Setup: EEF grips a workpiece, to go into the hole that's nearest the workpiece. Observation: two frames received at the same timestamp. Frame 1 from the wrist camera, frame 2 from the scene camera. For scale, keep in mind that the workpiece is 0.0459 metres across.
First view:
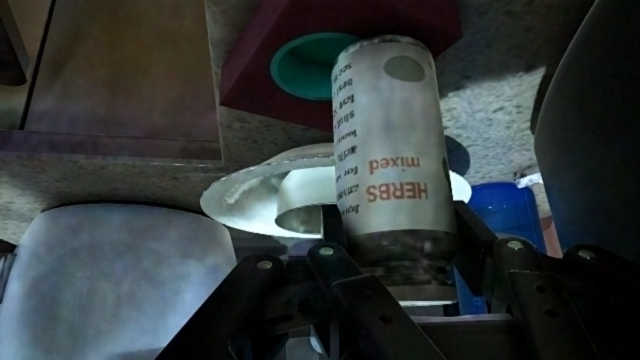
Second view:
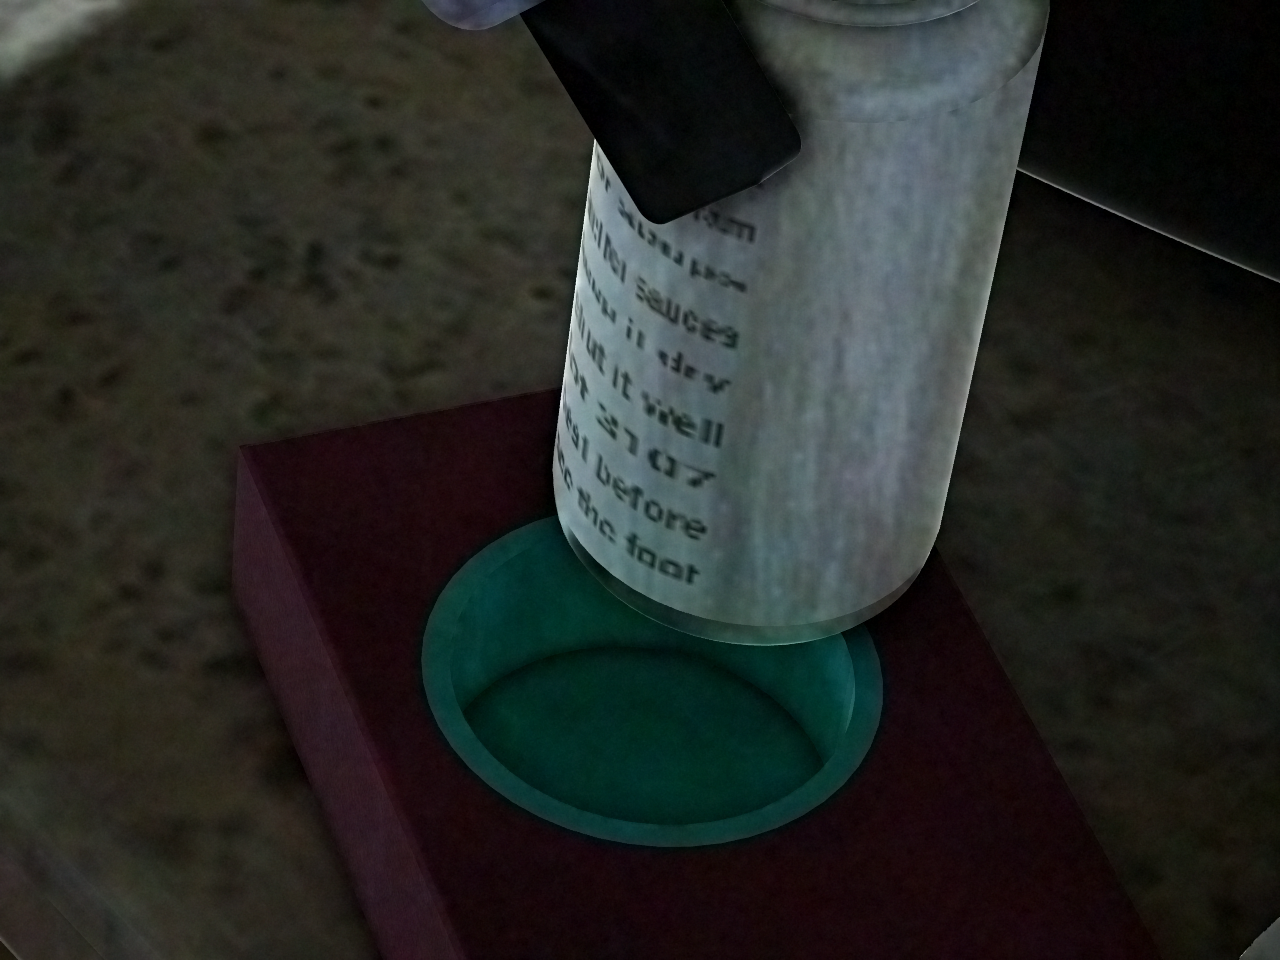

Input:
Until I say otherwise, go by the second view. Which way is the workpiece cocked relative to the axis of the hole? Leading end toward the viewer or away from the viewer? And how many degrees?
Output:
1° away
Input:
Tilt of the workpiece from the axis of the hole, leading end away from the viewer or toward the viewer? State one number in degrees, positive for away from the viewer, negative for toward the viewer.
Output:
1
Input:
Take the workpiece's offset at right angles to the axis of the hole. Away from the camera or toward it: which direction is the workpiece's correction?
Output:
Toward the camera.
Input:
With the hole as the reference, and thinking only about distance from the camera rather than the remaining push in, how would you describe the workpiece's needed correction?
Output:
Closer to the camera
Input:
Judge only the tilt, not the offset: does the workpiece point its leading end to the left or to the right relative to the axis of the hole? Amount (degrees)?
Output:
1° left
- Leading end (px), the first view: [381, 64]
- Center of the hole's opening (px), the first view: [326, 70]
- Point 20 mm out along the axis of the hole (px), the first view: [328, 107]
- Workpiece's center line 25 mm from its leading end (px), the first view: [385, 112]
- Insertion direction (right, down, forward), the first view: [-0.03, -0.94, 0.35]
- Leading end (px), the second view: [742, 517]
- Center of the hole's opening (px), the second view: [653, 670]
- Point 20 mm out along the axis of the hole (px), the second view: [670, 548]
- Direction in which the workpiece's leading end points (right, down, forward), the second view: [-0.10, 0.70, 0.71]
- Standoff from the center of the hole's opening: 2 mm
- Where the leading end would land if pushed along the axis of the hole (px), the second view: [740, 529]
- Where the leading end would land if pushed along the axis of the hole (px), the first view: [380, 60]
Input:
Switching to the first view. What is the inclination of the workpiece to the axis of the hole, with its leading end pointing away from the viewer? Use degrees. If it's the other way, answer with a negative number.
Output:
-1
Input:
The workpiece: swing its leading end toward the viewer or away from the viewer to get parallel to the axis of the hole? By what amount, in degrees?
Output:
1° away
